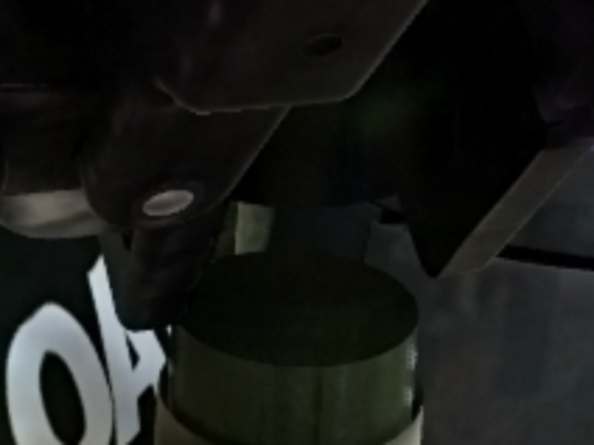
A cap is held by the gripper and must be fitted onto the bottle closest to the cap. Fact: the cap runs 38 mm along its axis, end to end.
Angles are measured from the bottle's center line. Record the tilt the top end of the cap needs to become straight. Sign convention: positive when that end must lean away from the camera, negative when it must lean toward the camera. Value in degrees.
4°
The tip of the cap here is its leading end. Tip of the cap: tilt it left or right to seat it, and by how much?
Left by 3°
